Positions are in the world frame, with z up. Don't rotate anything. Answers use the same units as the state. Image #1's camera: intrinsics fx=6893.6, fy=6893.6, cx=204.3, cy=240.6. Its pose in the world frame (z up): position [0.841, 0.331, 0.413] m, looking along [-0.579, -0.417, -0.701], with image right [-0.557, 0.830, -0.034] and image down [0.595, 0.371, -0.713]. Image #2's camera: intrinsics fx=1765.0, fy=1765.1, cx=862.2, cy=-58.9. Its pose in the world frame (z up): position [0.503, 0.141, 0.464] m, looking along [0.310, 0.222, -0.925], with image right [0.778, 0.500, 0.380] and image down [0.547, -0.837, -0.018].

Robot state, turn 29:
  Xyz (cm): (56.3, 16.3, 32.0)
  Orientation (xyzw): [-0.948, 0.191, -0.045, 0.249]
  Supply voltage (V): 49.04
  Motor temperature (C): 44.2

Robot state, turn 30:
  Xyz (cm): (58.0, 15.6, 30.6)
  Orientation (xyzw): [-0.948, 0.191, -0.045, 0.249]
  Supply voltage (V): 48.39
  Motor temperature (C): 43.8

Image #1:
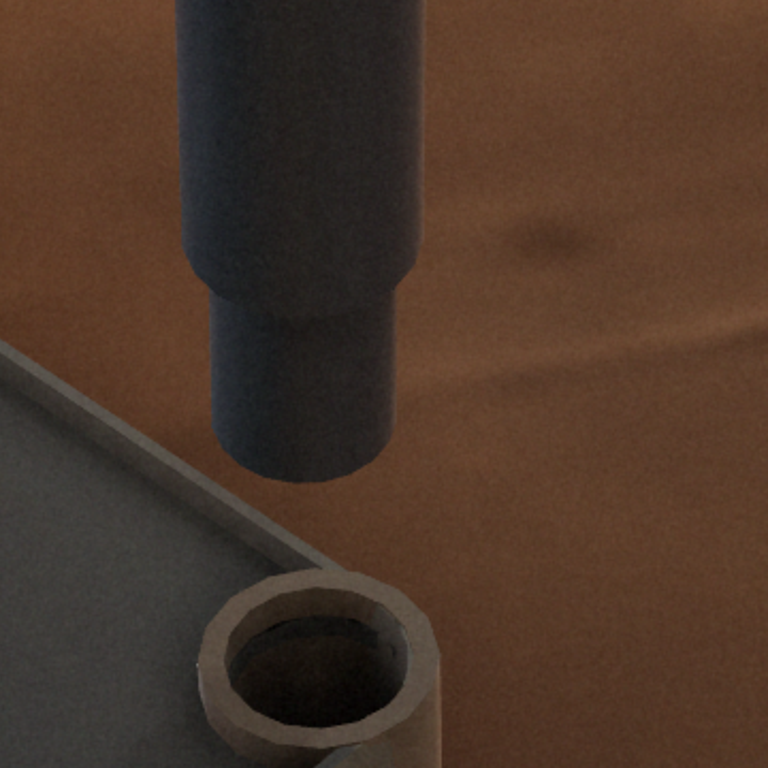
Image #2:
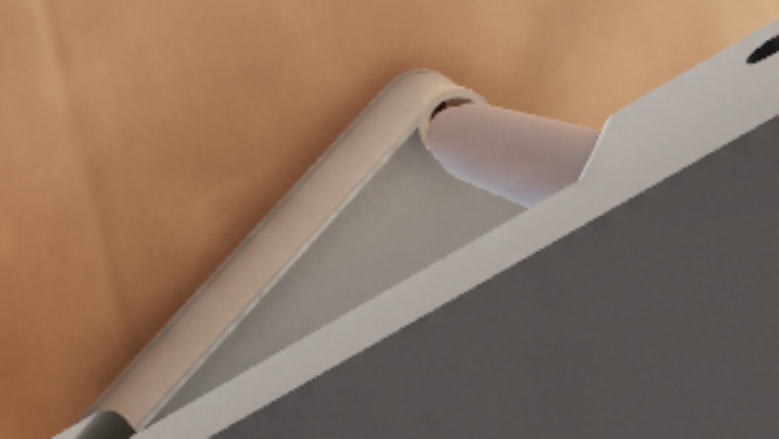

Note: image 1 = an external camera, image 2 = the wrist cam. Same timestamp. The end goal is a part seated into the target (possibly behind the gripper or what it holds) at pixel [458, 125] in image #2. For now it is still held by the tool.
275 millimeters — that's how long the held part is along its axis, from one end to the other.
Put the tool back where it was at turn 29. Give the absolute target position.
(56.3, 16.3, 32.0)
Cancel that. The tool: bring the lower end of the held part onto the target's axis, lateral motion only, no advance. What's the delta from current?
(0.3, 0.3, 0.0)
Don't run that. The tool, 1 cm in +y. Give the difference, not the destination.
(0.0, 1.0, 0.0)
